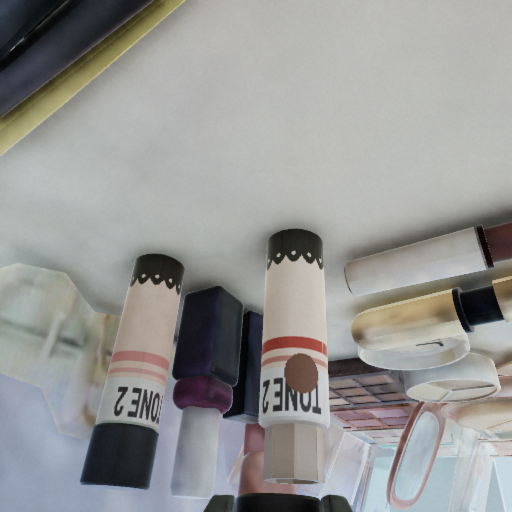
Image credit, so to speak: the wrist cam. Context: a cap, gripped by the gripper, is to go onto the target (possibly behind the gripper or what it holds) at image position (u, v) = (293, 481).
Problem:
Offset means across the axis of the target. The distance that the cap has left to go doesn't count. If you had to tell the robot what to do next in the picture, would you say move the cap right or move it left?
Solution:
I'd say move it right.
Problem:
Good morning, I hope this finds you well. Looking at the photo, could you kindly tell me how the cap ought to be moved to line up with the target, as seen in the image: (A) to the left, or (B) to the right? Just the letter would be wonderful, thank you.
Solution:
B
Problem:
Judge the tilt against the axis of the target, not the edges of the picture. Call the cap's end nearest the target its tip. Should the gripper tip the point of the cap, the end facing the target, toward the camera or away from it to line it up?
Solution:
Toward the camera
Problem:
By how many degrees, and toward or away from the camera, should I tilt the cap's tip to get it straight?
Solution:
2 degrees, toward the camera.
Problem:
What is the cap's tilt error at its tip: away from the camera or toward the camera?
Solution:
The tip is off by 2° away from the camera.
